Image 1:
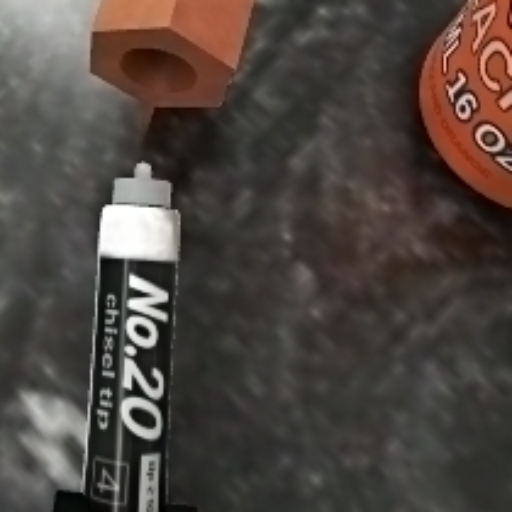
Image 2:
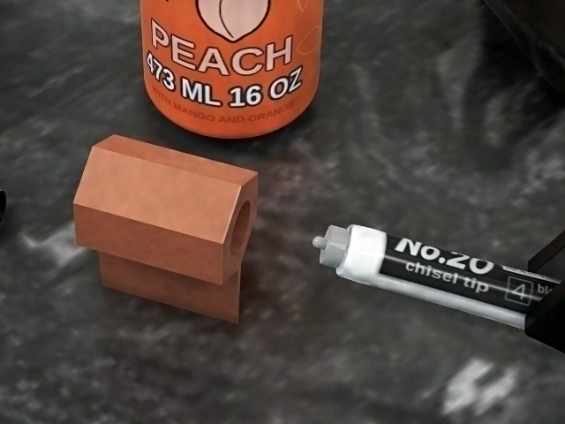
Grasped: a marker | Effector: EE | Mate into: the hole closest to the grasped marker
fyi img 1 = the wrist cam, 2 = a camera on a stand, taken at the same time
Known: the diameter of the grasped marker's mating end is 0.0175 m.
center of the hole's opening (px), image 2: (240, 228)
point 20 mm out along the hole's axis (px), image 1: (135, 147)
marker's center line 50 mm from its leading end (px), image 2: (462, 282)
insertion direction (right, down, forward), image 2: [-0.95, -0.25, 0.19]
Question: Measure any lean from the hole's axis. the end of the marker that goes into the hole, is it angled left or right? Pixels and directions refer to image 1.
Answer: left
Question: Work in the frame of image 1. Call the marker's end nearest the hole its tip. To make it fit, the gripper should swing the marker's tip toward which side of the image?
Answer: Right
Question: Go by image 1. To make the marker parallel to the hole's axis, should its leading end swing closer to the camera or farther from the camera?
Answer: farther
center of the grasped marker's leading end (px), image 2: (312, 240)
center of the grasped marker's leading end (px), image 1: (143, 162)
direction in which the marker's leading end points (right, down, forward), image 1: [0.07, -0.99, 0.10]
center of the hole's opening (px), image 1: (158, 71)
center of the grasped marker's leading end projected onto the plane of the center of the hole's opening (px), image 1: (169, 73)
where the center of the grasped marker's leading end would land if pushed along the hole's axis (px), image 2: (243, 221)
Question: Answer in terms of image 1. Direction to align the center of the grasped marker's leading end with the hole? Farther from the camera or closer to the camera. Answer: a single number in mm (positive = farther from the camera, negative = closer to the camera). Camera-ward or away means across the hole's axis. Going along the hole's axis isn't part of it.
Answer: 0.3
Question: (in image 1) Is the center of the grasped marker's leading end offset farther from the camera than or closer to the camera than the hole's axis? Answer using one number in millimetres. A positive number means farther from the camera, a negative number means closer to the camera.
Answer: -0.3
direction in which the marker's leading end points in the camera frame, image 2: [-0.95, -0.27, -0.14]
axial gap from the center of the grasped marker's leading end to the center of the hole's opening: 23.0 mm
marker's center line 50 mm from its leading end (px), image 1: (130, 394)
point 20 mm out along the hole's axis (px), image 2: (300, 244)
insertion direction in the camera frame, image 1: [0.28, -0.90, 0.33]
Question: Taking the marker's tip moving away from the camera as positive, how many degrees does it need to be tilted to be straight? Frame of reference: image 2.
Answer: 19°
